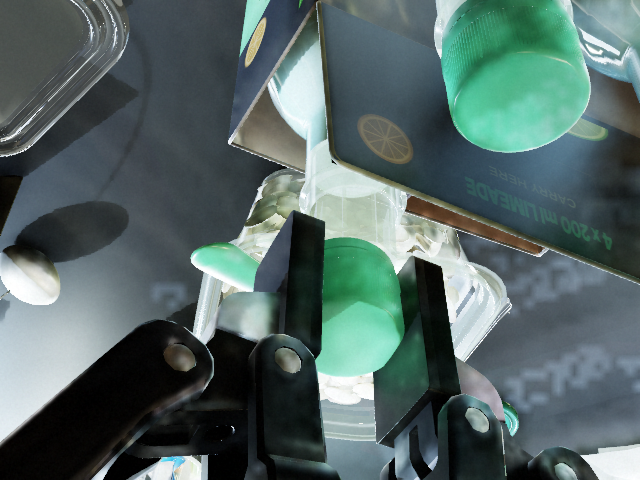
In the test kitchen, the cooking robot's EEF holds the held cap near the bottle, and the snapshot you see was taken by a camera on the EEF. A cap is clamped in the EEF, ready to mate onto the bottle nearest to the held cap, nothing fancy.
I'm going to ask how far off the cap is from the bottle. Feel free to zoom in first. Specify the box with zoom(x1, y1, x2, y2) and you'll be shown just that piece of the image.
zoom(260, 230, 440, 410)
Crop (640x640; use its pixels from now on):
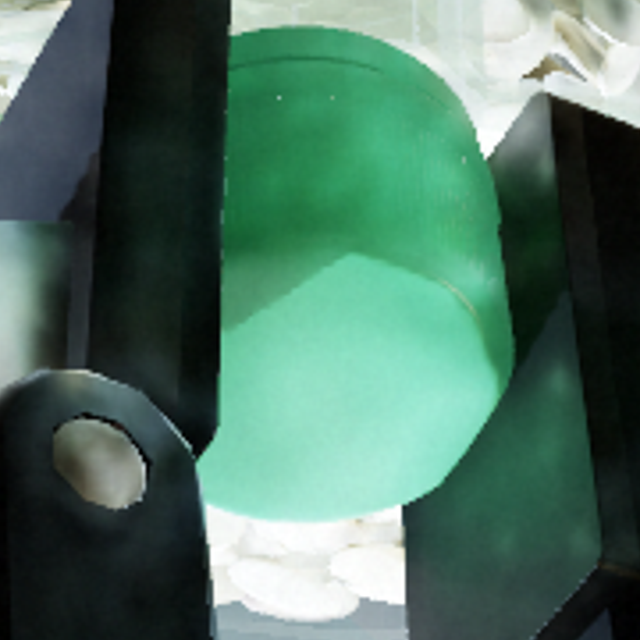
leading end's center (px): (293, 175)
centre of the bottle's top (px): (334, 126)
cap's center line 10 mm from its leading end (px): (300, 279)
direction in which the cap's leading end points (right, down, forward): [-0.02, -0.60, 0.80]
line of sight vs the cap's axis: 40°
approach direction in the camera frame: [0.01, -0.78, 0.63]
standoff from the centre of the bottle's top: 3.8 mm
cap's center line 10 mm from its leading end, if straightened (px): (294, 305)
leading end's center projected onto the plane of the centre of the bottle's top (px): (293, 129)
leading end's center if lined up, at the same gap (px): (335, 173)

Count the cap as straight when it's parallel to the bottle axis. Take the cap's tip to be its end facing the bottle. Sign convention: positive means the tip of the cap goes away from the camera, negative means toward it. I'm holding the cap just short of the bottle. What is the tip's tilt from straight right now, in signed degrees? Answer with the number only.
14

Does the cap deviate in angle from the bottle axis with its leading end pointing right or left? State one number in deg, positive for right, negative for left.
-2

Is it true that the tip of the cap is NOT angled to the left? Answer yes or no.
no
